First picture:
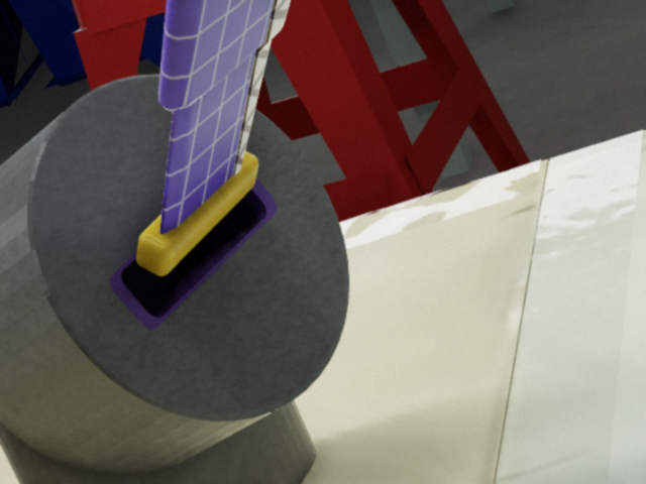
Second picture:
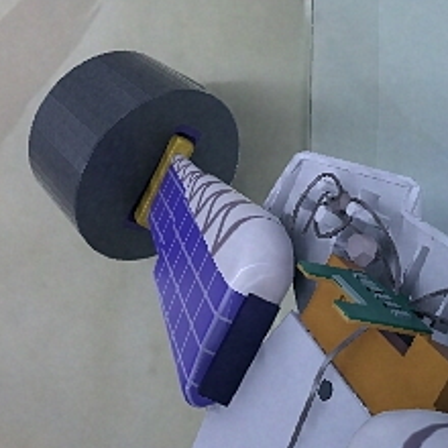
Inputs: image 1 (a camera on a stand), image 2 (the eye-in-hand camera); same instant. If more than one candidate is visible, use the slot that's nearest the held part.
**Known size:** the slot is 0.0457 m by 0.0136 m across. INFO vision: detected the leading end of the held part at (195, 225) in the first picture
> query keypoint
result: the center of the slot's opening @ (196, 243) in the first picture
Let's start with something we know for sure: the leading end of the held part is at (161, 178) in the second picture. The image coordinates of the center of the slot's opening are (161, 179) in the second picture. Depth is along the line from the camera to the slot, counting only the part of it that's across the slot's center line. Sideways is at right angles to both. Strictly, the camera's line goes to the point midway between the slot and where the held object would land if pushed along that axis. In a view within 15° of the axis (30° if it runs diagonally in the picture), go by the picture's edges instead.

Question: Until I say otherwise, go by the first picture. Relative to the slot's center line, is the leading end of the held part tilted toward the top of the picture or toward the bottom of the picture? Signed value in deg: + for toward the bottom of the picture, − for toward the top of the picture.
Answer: +31
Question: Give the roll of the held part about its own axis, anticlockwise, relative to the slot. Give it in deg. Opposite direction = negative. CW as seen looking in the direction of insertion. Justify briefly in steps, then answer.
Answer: Across its leading end, its midline runs from (180, 217) to (210, 233)
Matched to the slot, that would run from (181, 217) to (210, 233)
So it's rolled about 2° anticlockwise
Answer: +2
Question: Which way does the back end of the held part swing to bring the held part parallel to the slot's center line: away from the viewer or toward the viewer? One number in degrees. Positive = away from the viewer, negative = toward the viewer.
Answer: +1
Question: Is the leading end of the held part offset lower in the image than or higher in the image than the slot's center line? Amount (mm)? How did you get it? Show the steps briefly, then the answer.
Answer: Leading end at (195, 225), slot at (196, 243)
Gap along the axis ≈ 2.6 mm
Pushed straight in, it lands at (190, 229)
Its miss has a component of 14.6 px toward the top of the picture
Scale that way ≈ 4.34 px/mm
Offset = 14.6 / 4.34 = 3.4 mm
Answer: higher, 3.4 mm
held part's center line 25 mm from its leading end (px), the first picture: (209, 145)
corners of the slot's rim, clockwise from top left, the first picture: (116, 276), (233, 168), (270, 211), (156, 322)
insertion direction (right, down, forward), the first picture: [-0.54, 0.34, 0.77]
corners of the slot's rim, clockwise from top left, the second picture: (176, 130), (197, 138), (147, 226), (125, 220)
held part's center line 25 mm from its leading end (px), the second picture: (172, 197)
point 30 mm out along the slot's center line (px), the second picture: (206, 218)
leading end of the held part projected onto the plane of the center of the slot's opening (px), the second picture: (157, 175)
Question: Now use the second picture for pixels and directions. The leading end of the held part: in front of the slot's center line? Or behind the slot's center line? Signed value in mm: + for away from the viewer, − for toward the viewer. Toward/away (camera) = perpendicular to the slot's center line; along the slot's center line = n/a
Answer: -3.5
